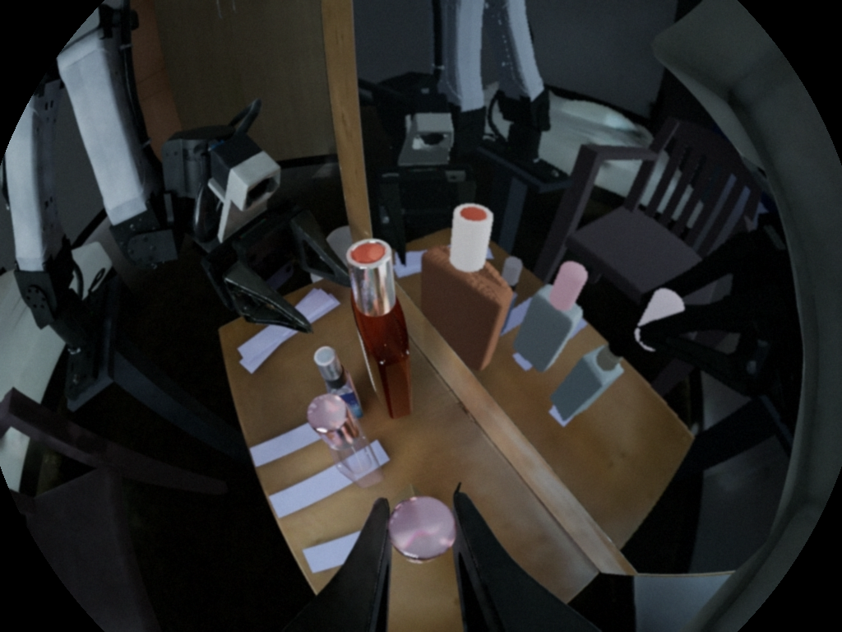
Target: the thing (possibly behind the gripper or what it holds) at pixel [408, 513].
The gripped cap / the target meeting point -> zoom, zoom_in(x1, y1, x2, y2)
zoom_in(350, 490, 460, 600)
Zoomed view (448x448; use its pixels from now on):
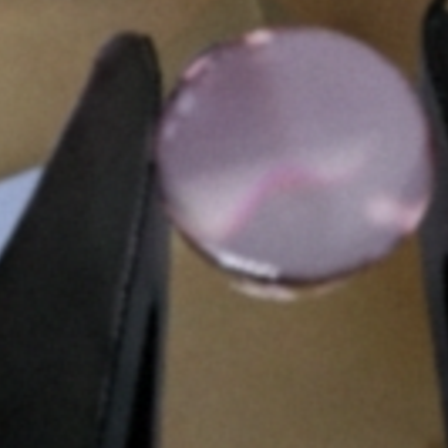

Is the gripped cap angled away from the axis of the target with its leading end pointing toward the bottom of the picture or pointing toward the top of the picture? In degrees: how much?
Down, 9°

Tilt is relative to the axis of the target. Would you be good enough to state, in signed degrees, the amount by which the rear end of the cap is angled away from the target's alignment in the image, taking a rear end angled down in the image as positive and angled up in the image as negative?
-9°

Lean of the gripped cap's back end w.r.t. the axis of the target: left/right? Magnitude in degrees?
Right, 1°

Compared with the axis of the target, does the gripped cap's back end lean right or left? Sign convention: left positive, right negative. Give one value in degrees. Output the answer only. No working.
-1

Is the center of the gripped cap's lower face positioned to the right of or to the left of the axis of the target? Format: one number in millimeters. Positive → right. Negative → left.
4.8

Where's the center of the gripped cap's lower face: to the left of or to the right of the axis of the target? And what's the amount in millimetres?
Right, 4.8 mm

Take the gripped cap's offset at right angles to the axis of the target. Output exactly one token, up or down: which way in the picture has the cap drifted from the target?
down

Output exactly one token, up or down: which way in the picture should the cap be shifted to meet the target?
up

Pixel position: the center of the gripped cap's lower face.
[287, 198]

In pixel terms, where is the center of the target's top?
[237, 98]

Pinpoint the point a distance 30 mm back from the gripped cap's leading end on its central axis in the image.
[295, 152]

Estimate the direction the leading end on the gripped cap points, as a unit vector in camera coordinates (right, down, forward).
[-0.02, 0.74, 0.67]

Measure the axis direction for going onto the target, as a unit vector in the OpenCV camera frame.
[-0.01, 0.62, 0.78]

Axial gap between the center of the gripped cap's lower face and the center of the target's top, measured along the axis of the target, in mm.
Unclear when looking along the axis: probably 7 to 21 mm. A look from the side would help.

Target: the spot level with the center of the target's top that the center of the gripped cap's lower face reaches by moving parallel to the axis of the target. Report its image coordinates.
[286, 192]
